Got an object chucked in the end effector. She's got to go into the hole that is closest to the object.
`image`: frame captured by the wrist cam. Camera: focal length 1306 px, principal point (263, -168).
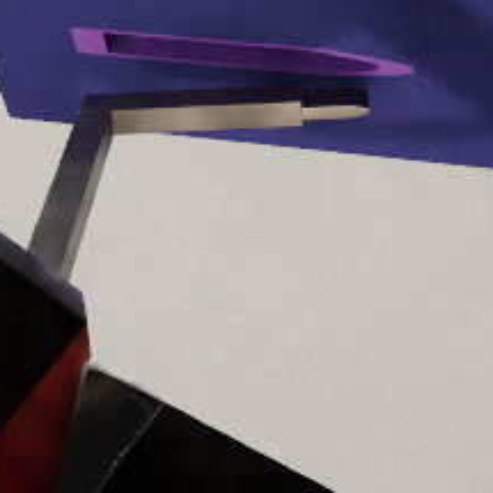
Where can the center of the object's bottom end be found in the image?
(226, 99)

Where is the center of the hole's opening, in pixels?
(238, 54)

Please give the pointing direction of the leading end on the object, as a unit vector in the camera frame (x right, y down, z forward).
[0.03, -0.25, 0.97]

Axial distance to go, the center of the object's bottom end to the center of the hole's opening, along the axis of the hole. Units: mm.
7.2 mm

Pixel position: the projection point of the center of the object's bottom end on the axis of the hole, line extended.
(228, 85)

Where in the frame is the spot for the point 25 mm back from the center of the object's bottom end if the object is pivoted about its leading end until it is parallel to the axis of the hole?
(189, 216)

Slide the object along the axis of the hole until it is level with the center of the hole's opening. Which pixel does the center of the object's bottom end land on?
(235, 69)

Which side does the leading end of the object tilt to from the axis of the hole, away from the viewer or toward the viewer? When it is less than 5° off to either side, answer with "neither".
Away

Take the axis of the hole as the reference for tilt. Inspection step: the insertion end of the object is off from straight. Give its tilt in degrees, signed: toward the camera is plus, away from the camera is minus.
-27°

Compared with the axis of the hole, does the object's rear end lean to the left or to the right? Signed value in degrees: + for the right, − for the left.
4

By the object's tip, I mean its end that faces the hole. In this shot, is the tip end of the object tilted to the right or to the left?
It's tilted to the left.

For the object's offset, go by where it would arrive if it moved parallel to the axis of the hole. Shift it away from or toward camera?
Toward

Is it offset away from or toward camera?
Away

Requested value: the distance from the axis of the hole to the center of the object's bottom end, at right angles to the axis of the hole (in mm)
4.3
